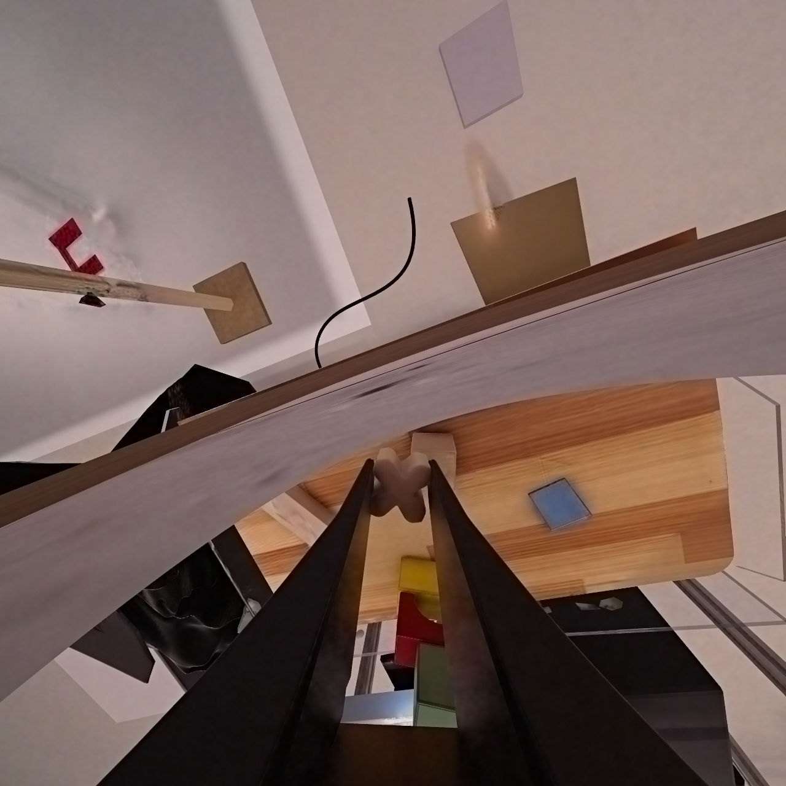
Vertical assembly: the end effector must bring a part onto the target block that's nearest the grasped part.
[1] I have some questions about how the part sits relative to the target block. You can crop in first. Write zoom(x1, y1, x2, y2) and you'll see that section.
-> zoom(320, 350, 520, 550)
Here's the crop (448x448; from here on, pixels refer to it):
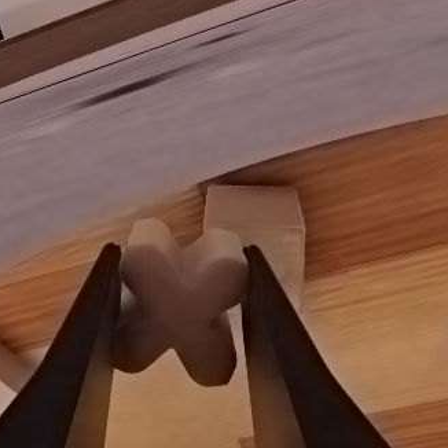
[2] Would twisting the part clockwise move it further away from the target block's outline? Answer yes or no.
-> Yes
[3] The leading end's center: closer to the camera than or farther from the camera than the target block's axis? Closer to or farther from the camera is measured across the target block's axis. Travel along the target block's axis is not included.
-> Closer
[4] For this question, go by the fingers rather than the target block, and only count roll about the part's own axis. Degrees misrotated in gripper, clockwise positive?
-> +8°
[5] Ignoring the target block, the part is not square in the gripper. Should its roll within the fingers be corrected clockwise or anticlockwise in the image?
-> Anticlockwise
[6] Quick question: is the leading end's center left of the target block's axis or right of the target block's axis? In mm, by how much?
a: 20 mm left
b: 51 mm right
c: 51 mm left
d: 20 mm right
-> a
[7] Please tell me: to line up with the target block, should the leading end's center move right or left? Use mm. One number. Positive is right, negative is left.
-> 20
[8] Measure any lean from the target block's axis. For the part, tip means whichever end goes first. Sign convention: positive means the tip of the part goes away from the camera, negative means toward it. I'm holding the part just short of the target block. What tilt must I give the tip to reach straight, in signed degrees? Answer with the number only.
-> -15
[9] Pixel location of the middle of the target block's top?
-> (253, 271)
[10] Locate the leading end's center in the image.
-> (178, 276)
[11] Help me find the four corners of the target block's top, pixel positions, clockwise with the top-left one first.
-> (203, 223), (306, 227), (302, 318), (204, 313)
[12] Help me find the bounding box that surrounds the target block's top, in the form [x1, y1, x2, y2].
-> [203, 223, 306, 318]
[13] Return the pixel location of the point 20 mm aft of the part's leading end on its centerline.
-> (177, 307)
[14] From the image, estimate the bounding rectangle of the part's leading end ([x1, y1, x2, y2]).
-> [116, 213, 241, 339]
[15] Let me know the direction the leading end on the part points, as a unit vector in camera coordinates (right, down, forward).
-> [0.04, 0.01, 1.00]
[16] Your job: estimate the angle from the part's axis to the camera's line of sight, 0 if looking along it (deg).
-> 17 degrees
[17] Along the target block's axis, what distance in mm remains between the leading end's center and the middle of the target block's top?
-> 35 mm
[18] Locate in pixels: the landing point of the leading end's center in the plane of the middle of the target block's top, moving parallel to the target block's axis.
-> (190, 210)
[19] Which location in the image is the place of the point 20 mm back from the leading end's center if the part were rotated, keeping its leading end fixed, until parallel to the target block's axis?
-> (169, 332)
